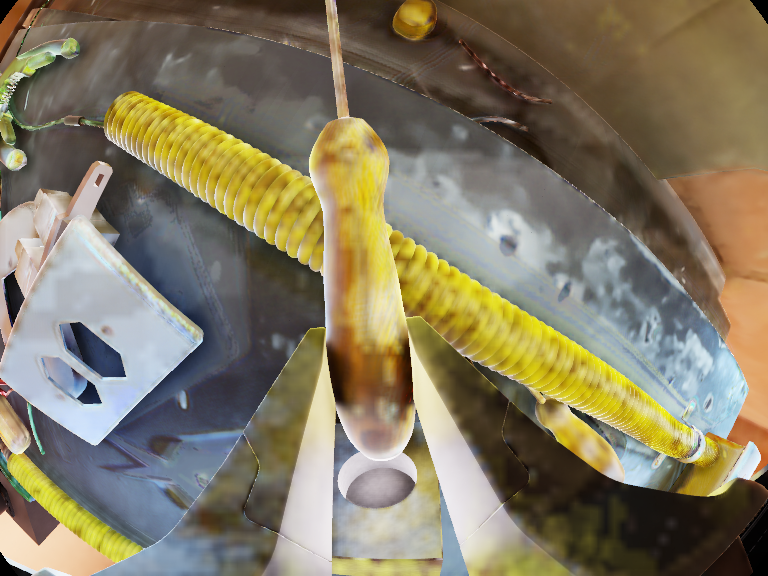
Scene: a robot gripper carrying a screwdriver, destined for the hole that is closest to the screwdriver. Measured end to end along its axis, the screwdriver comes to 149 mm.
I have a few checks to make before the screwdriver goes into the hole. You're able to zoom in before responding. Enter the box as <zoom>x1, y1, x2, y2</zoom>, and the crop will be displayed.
<zoom>200, 190, 570, 560</zoom>
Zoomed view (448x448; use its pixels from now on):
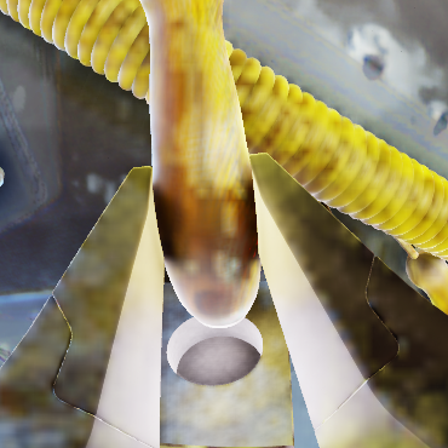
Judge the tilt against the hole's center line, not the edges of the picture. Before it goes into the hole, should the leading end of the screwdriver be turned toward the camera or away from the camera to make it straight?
away
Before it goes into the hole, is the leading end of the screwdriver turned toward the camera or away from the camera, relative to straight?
toward
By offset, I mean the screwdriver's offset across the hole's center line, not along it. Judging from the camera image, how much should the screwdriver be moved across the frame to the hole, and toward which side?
4 mm toward the left
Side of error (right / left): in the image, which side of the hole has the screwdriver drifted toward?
Right
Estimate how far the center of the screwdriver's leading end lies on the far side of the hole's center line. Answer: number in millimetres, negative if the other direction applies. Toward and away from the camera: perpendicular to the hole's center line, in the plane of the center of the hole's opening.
9
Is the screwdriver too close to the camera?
No.
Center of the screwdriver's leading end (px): [223, 312]
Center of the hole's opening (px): [214, 347]
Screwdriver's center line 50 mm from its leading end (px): [194, 128]
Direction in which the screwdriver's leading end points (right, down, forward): [0.11, 0.92, 0.37]
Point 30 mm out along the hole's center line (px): [196, 267]
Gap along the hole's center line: 2 mm
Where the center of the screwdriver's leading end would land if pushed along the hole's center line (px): [224, 316]
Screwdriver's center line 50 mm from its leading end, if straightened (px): [195, 139]
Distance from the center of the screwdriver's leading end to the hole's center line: 9 mm
